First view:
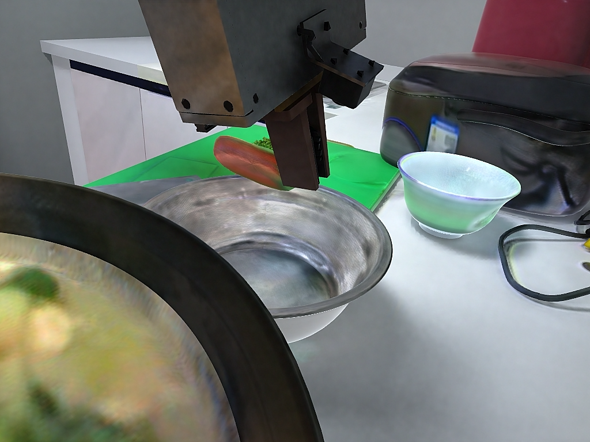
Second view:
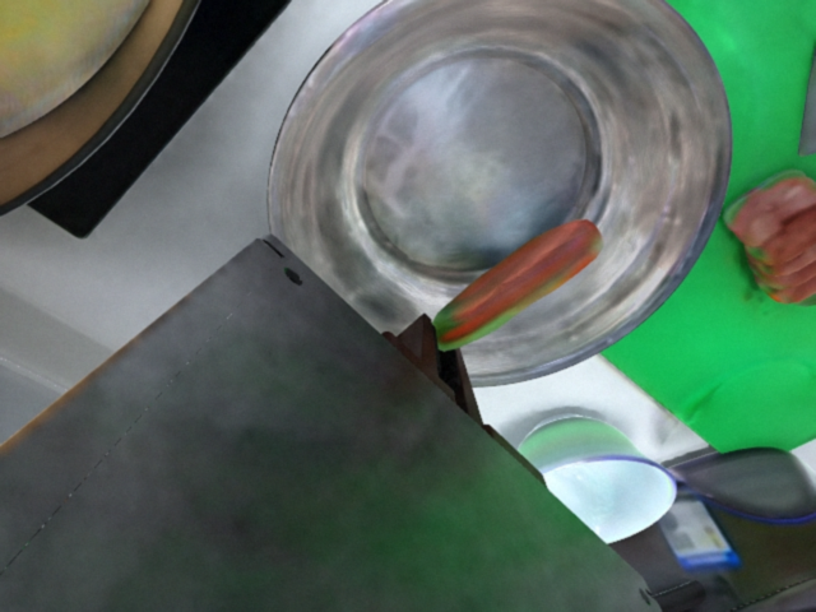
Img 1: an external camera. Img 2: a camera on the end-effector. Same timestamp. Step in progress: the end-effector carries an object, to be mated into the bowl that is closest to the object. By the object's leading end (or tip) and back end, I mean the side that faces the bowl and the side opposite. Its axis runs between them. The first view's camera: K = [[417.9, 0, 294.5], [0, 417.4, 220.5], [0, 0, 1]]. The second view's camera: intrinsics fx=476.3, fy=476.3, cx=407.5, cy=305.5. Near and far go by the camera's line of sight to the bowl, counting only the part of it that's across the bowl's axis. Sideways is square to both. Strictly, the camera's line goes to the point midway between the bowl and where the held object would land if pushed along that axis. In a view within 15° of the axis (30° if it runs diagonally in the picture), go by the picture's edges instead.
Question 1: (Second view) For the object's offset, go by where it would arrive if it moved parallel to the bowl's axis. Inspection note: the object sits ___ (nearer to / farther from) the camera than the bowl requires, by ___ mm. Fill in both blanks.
Nearer to, 14.0 mm
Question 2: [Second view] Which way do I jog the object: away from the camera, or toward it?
away
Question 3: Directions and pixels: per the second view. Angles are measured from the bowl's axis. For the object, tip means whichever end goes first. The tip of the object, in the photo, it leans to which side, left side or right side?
right
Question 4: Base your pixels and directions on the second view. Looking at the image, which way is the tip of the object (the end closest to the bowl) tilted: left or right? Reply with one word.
right
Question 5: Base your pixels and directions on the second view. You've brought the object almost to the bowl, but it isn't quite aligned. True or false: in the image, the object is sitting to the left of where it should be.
True
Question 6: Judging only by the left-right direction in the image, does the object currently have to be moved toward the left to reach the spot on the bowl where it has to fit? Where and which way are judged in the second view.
No
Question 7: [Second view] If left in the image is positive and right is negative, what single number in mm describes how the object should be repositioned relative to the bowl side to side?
-4.5 mm
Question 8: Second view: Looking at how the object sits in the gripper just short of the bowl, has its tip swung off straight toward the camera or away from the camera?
Its tip has swung 4.3° toward the camera.
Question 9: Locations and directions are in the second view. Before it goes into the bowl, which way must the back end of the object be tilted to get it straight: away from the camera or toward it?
The back end must be tilted 4.3° toward the camera.
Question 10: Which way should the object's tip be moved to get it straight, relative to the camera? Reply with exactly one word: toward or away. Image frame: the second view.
away
